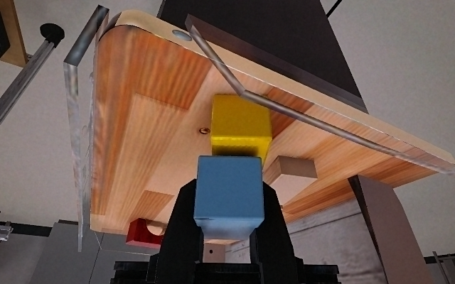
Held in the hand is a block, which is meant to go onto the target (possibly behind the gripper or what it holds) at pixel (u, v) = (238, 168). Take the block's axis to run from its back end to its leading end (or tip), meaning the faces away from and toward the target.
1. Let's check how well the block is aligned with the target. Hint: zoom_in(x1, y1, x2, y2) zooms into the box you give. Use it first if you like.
zoom_in(150, 130, 300, 280)
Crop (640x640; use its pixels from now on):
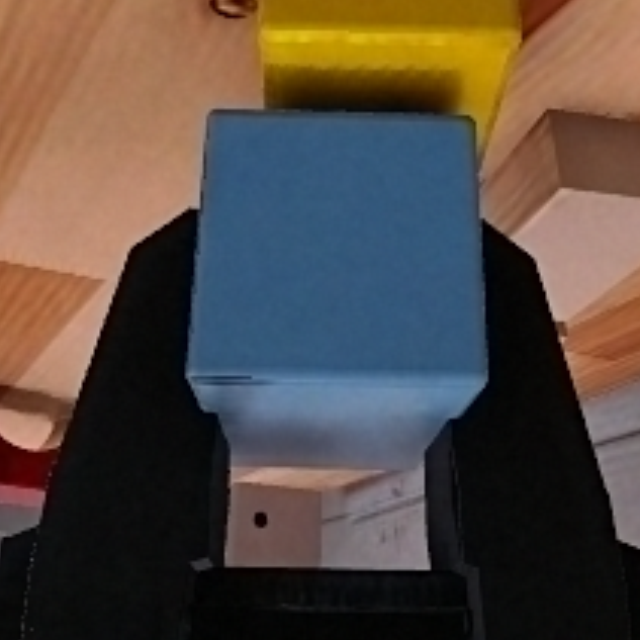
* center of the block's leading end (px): (333, 209)
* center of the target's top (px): (375, 166)
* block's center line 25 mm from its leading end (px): (330, 405)
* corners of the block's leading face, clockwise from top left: (206, 104), (477, 110), (418, 279), (236, 275)
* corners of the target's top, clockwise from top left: (254, 32), (527, 38), (457, 257), (272, 252)
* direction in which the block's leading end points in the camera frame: [0.01, -0.87, 0.50]
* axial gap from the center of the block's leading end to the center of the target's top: 3.8 mm
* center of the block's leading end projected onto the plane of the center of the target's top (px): (333, 183)

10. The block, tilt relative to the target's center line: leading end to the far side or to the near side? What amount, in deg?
near side, 4°

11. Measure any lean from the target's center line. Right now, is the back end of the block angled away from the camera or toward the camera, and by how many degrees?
Away from the camera, 4 degrees

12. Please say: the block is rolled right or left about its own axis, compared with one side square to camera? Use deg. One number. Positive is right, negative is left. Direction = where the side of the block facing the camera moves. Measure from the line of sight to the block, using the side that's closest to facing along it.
2

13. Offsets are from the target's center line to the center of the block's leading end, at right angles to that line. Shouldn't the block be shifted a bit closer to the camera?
Yes

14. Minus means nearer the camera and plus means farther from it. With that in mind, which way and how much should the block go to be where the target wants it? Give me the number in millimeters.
-5.1 mm

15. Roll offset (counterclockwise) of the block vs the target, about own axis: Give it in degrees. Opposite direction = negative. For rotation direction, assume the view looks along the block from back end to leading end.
-1

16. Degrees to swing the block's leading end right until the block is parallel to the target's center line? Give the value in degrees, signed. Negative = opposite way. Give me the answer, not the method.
0
